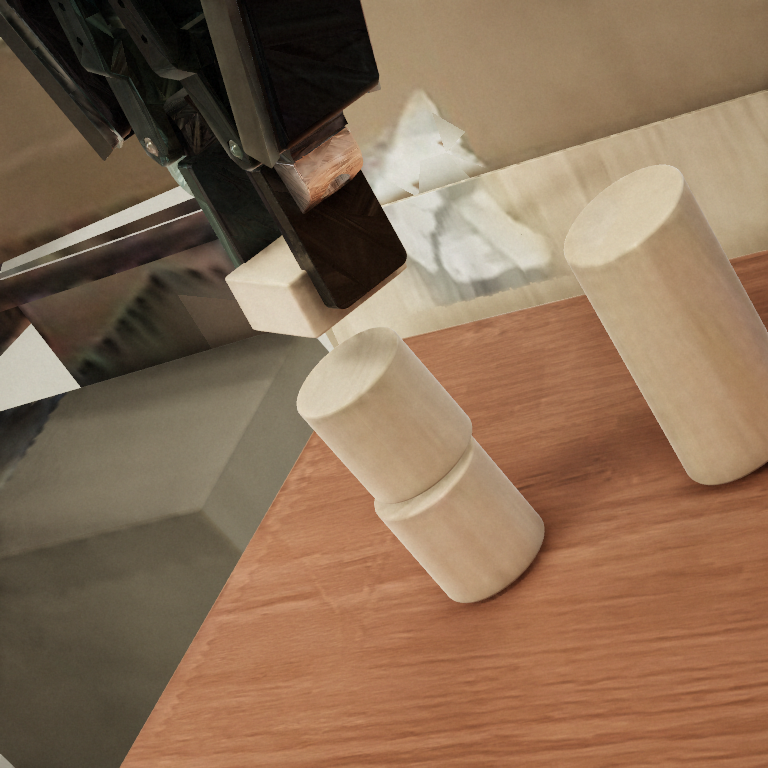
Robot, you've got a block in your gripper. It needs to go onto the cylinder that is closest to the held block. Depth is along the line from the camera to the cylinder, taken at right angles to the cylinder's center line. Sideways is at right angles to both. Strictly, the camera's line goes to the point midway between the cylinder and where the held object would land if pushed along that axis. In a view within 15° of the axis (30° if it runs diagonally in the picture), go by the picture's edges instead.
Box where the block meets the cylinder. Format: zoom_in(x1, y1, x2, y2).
zoom_in(210, 220, 540, 550)
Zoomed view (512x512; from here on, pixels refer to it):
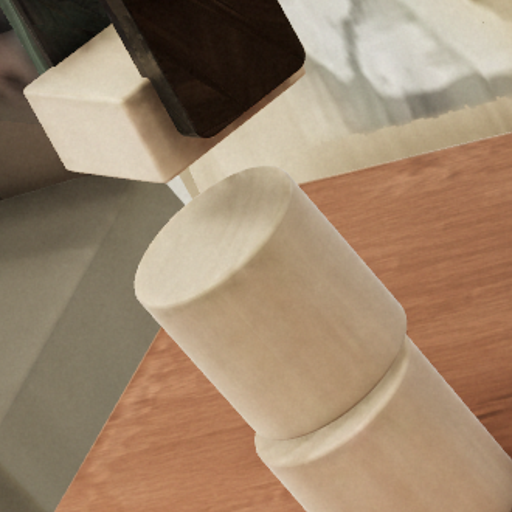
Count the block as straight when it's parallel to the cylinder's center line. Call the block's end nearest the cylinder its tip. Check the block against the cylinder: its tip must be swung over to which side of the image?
Right
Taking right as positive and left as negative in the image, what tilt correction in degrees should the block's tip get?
11°
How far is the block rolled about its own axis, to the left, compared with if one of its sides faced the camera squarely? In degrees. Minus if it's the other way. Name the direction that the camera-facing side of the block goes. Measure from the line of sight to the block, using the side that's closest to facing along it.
-24
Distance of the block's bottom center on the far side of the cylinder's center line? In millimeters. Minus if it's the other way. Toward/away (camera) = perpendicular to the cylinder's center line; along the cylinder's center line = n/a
1.1
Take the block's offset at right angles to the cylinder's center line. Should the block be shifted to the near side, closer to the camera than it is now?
Yes
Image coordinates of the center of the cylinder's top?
(210,233)
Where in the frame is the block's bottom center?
(188,122)
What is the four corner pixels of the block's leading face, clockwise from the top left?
(64,172), (208,61), (314,70), (166,186)
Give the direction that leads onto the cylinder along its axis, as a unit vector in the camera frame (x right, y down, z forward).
[0.59, 0.68, 0.44]
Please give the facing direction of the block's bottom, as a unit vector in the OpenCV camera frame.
[0.46, 0.81, 0.36]
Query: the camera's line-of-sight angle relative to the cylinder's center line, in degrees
65°
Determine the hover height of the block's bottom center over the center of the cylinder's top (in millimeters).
15.3 mm
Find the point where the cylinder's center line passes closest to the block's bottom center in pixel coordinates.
(147,161)
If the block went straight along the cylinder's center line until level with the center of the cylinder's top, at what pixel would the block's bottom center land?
(250,194)
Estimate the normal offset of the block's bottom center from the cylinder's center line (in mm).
8.3 mm
